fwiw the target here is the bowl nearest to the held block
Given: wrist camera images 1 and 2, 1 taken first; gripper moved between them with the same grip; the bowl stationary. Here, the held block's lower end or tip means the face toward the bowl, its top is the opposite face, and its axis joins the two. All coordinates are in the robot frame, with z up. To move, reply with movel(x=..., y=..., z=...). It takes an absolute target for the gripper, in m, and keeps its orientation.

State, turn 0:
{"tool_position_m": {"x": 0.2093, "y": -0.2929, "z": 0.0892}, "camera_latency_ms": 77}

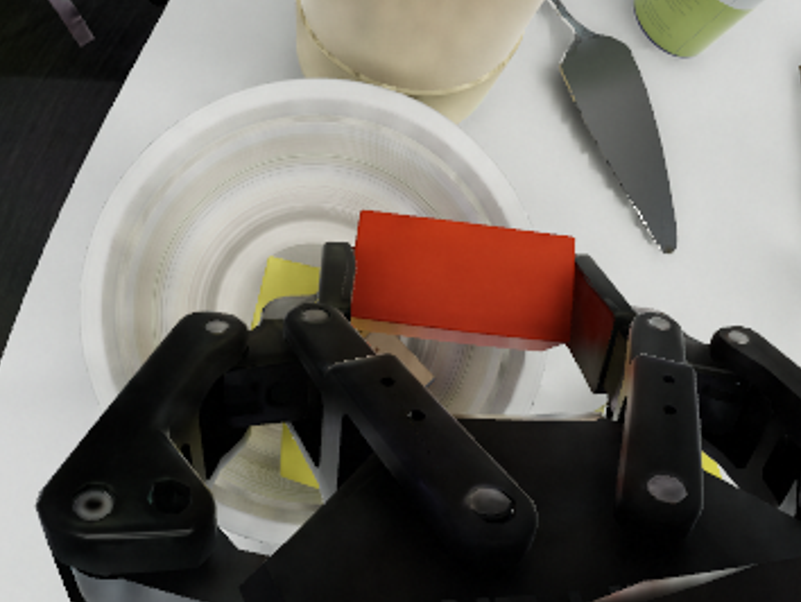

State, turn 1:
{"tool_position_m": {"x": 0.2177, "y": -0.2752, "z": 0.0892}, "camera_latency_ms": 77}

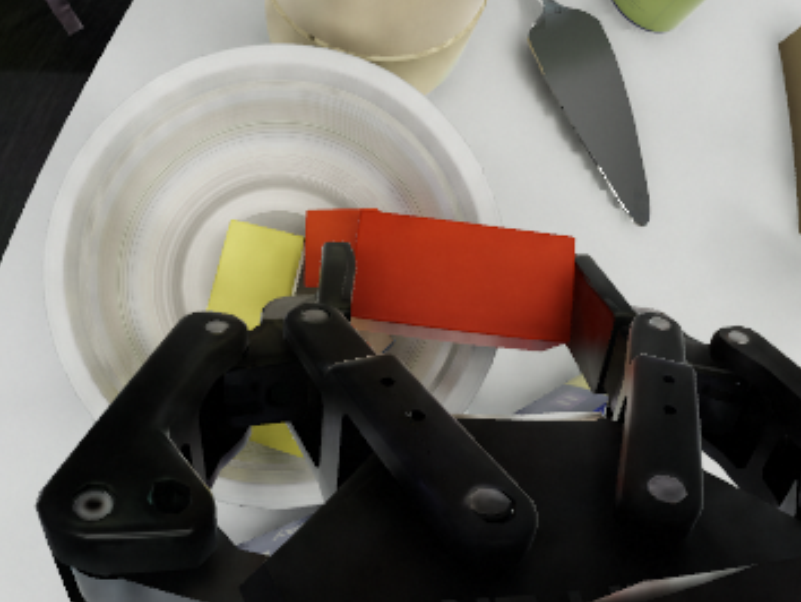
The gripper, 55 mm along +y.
movel(x=0.2177, y=-0.2202, z=0.0892)
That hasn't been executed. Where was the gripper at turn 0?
{"x": 0.2093, "y": -0.2929, "z": 0.0892}
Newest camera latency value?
77 ms
